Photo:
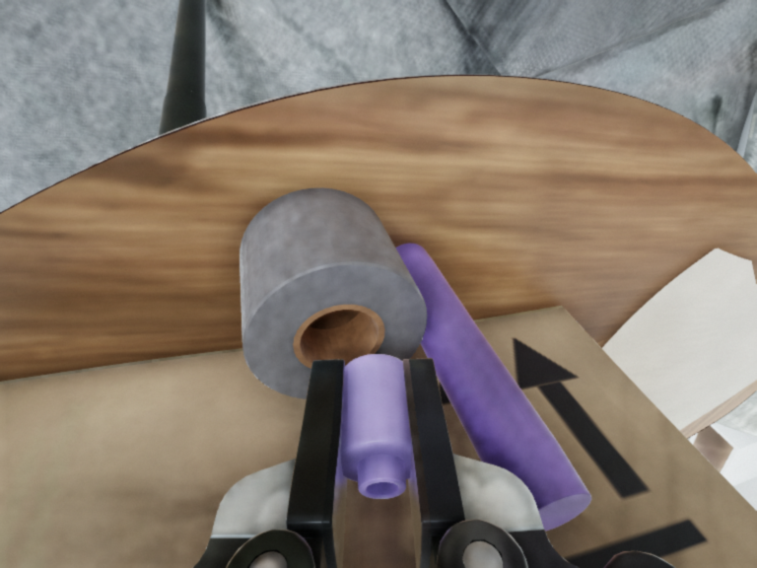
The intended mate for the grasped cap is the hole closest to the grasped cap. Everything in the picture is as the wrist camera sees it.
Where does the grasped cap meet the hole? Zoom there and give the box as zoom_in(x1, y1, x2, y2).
zoom_in(220, 230, 530, 540)
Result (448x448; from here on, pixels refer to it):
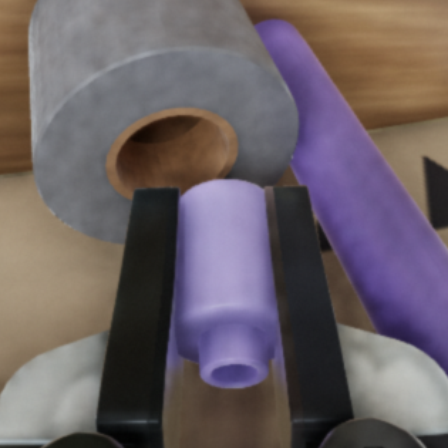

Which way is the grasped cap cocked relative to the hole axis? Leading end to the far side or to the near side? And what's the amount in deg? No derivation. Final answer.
Near side, 1°

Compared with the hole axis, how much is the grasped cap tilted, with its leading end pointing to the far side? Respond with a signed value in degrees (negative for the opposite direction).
-1

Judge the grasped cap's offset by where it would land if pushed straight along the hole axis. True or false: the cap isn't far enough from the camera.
True

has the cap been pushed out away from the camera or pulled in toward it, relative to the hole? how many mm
pulled in toward the camera, 2.6 mm

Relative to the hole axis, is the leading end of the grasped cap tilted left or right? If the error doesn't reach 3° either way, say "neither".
Right

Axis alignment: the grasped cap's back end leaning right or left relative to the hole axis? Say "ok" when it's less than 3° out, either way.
Left
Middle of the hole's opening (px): (173, 159)
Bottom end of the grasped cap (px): (225, 208)
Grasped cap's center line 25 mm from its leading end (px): (231, 368)
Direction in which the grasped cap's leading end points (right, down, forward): [-0.03, -0.67, 0.74]

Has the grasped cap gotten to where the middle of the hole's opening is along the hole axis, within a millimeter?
No
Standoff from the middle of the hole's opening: 16.2 mm
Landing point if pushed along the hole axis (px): (201, 139)
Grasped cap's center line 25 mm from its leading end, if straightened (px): (276, 356)
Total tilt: 14°
